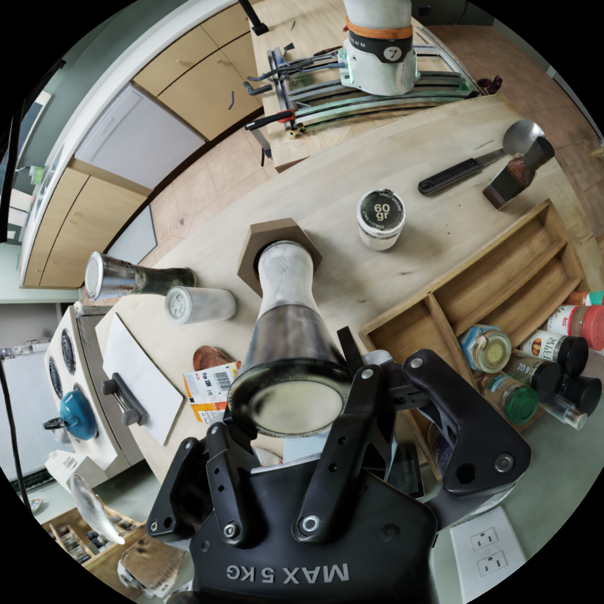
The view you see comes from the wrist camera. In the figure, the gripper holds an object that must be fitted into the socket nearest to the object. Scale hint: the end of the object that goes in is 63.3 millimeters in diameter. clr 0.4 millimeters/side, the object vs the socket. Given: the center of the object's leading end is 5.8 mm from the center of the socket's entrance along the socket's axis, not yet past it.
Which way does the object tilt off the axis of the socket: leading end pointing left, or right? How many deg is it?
6 degrees right
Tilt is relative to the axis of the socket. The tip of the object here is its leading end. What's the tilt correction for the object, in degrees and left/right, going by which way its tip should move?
6° left
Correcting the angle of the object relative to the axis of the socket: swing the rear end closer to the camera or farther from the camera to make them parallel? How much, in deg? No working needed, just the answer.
6 degrees farther
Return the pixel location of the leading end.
(285, 266)
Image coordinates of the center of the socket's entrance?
(280, 265)
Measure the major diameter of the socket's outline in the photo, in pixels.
55
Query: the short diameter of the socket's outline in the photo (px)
49
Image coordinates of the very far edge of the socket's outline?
(288, 287)
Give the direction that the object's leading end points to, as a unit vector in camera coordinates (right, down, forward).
[-0.08, -0.48, 0.87]
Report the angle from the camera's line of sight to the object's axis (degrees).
20
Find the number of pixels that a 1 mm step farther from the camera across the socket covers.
0.8
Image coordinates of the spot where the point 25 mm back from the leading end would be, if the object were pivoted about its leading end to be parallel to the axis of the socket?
(289, 276)
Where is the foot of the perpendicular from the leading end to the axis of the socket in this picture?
(281, 267)
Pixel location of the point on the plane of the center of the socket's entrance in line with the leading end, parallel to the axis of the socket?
(284, 264)
